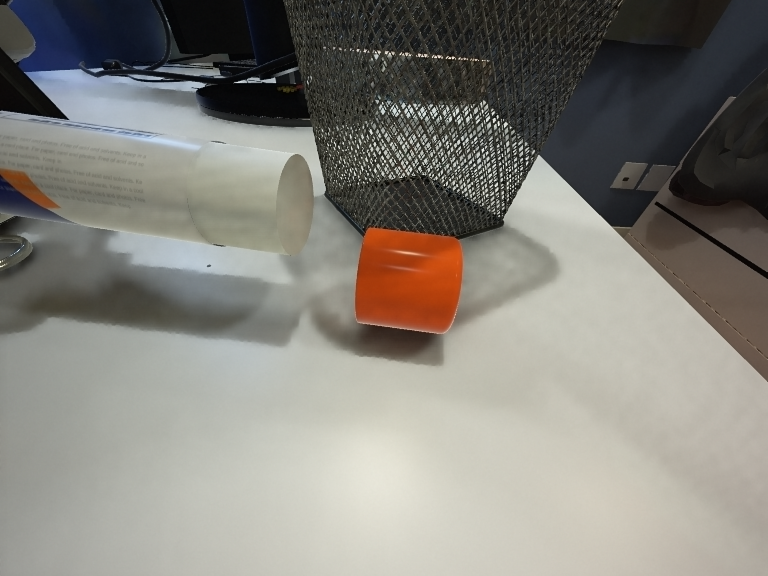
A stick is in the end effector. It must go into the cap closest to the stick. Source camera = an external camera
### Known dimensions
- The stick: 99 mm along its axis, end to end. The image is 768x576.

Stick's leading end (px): (298, 207)
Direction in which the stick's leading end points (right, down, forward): [0.99, 0.15, -0.03]

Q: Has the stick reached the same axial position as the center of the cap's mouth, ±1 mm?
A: No
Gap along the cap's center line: 17.8 mm
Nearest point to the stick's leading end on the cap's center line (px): (304, 268)
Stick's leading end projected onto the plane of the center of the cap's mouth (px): (366, 215)
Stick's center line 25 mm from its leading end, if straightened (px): (205, 197)

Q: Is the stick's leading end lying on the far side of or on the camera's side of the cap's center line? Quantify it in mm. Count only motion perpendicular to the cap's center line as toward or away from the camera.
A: 7.8 mm to the camera's side

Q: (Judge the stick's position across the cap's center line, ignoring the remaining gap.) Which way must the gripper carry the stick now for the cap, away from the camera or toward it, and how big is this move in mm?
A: Away from the camera, 7.8 mm.

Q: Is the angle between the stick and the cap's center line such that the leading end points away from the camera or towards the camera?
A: Away

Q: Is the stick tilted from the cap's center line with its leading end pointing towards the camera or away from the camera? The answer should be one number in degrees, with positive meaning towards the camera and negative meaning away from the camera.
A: -1.7
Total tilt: 2.4°
